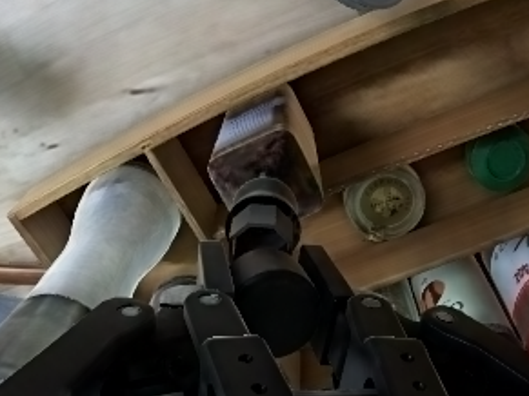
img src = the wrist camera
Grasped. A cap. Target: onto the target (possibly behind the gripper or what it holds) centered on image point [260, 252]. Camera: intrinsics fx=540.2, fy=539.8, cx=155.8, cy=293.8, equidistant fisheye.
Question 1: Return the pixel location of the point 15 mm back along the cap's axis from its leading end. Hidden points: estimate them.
(273, 312)
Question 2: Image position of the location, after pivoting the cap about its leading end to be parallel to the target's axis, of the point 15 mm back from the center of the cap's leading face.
(261, 320)
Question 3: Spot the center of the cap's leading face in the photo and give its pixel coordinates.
(263, 290)
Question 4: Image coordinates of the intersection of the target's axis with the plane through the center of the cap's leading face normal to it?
(257, 279)
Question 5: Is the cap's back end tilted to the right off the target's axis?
Yes
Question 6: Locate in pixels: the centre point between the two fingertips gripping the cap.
(257, 270)
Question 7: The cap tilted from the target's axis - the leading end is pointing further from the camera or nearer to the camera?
Further
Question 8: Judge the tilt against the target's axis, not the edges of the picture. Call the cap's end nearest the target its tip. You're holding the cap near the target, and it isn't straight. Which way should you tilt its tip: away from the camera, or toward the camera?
toward
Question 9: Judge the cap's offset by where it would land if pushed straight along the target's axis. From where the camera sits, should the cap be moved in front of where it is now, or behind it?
in front
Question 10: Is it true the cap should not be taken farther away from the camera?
Yes
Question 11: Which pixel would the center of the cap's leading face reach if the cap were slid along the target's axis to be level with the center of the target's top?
(266, 261)
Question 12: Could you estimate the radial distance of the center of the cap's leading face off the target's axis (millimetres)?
4.1 mm
